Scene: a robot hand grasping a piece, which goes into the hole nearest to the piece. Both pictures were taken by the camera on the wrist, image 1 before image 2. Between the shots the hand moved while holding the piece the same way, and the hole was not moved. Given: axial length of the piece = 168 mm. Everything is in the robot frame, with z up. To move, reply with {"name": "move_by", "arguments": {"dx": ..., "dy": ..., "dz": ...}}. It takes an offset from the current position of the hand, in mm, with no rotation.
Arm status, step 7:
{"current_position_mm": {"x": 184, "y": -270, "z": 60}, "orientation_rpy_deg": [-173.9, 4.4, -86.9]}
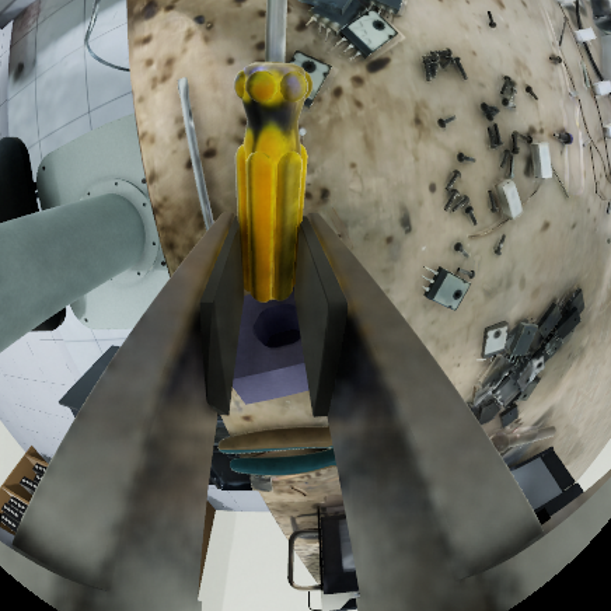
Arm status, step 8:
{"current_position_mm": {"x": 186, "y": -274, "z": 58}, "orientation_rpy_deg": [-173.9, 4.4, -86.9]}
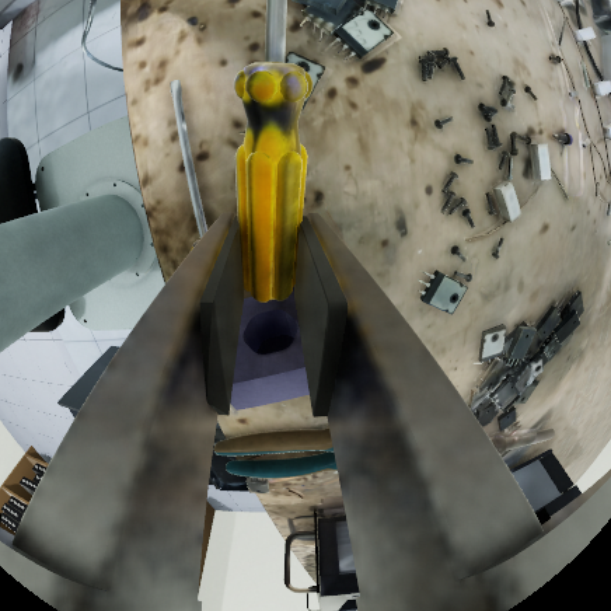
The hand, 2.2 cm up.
{"name": "move_by", "arguments": {"dx": 0, "dy": 0, "dz": 22}}
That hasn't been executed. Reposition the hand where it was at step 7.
{"name": "move_by", "arguments": {"dx": -2, "dy": 4, "dz": 2}}
